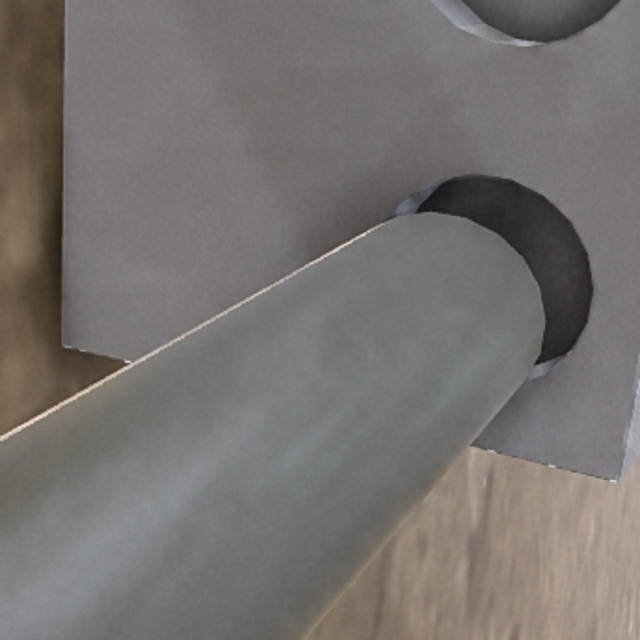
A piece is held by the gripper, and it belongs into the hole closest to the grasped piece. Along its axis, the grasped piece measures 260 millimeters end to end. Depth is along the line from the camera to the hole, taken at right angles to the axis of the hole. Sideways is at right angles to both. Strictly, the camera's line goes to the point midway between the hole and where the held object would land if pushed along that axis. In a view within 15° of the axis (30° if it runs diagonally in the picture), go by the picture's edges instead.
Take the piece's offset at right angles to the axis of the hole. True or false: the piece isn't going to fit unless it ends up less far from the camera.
True
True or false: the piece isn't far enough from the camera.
False
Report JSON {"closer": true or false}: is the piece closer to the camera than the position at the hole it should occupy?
{"closer": false}
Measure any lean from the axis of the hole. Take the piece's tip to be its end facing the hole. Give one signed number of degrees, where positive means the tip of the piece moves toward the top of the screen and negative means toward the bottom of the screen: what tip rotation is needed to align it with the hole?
-3
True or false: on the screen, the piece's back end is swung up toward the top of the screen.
False
